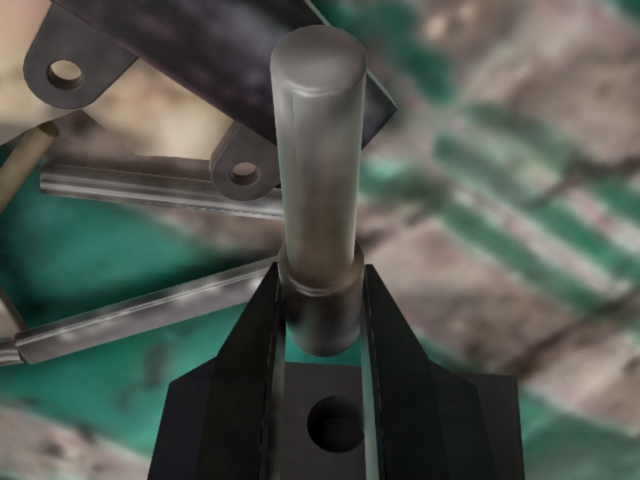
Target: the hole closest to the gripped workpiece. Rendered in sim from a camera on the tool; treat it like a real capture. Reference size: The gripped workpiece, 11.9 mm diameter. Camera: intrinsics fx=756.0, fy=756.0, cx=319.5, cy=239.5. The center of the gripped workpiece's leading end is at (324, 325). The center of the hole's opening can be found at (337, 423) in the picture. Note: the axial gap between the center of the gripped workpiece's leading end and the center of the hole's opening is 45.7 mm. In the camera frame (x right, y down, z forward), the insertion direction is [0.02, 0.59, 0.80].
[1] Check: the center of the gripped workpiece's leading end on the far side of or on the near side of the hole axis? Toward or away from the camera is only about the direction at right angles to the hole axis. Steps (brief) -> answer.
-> Leading end at (324, 325), hole at (337, 423)
Gap along the axis ≈ 45.7 mm
Pushed straight in, it lands at (328, 434)
Its miss has a component of 10.7 px to the near side
Scale that way ≈ 4.49 px/mm
Offset = 10.7 / 4.49 = 2.4 mm
Answer: Near side
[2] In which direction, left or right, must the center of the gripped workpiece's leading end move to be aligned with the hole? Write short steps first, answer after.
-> Leading end at (324, 325), hole at (337, 423)
Gap along the axis ≈ 45.7 mm
Pushed straight in, it lands at (328, 434)
Its miss has a component of 9.5 px left
Scale that way ≈ 4.71 px/mm
Offset = 9.5 / 4.71 = 2.0 mm
Answer: Right
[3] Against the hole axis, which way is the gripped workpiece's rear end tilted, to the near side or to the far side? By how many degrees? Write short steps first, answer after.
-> If it were straight, the gripped workpiece would be seen about 30° from end-on
It's seen about 24° from end-on
Its rear end leans 30 - 24 = 6° to the near side, so its leading end points to the far side
Answer: Near side, 6 deg
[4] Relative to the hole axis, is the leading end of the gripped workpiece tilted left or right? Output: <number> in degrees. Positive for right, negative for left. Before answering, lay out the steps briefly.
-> Leading end at (324, 325)
50 mm back along its center line: (313, 132)
If it were straight, that would be at (316, 95)
The difference has a component of 3.2 px left
At about 9.3 px/mm, that's 3.2 / 9.3 = 0.3 mm
Its rear end leans asin(0.3 / 50) = 0° that way
Answer: 0
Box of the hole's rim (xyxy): [306, 395, 368, 452]
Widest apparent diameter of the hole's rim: 62 px
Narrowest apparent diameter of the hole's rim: 57 px
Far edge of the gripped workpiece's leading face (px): (323, 292)
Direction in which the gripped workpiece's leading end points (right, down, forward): [0.03, 0.50, 0.86]
